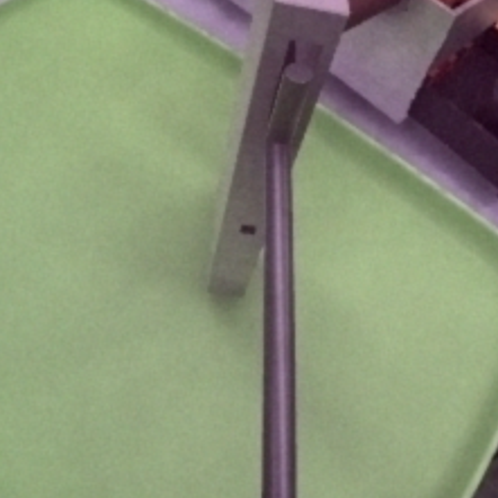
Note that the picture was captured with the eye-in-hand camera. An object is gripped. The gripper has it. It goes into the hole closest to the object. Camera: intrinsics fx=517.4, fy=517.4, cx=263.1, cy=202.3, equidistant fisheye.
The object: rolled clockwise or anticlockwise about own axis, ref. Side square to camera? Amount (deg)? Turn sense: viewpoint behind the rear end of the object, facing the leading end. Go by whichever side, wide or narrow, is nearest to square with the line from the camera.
12° clockwise

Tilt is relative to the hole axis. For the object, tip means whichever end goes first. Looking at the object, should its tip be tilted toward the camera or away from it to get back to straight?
away

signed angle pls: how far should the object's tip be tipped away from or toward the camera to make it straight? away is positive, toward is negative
+3°

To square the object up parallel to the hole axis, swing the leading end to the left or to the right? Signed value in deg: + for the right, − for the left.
2

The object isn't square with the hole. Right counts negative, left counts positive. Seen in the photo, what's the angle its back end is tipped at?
-2°

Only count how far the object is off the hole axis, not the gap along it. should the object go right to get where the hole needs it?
yes

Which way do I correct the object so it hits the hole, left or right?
right

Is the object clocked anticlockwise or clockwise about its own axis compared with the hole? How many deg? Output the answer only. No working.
1° anticlockwise
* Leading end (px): [286, 104]
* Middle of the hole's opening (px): [292, 87]
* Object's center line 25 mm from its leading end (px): [288, 194]
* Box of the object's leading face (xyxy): [265, 62, 308, 140]
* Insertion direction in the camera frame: [0.04, -0.82, 0.57]
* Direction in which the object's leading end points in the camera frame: [0.01, -0.85, 0.53]
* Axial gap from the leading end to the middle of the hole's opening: 5.8 mm
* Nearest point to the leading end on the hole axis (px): [292, 104]
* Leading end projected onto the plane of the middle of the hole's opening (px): [286, 87]
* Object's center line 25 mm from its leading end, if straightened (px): [284, 190]
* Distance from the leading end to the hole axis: 1.5 mm
